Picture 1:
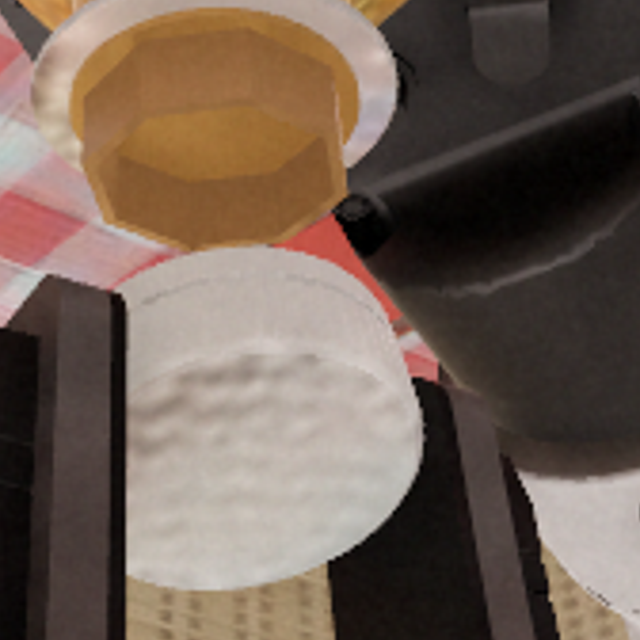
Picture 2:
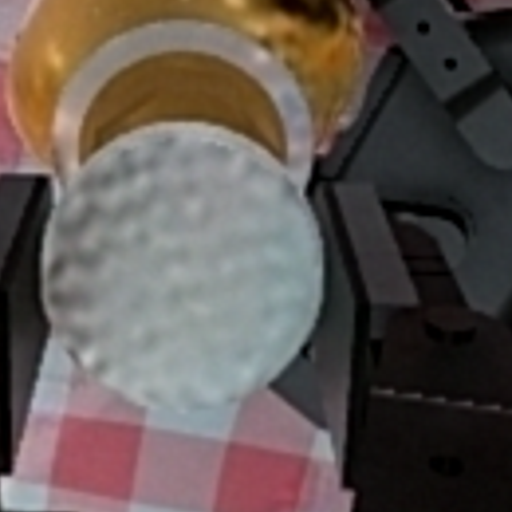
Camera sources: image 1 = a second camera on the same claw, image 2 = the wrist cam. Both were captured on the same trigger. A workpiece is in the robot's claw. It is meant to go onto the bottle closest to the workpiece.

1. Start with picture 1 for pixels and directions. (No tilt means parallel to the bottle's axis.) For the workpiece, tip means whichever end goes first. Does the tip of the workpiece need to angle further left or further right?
Further right
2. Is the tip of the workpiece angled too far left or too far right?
Too far left
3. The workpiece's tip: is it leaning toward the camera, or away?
away
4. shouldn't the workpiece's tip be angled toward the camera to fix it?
yes
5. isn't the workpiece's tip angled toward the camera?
no
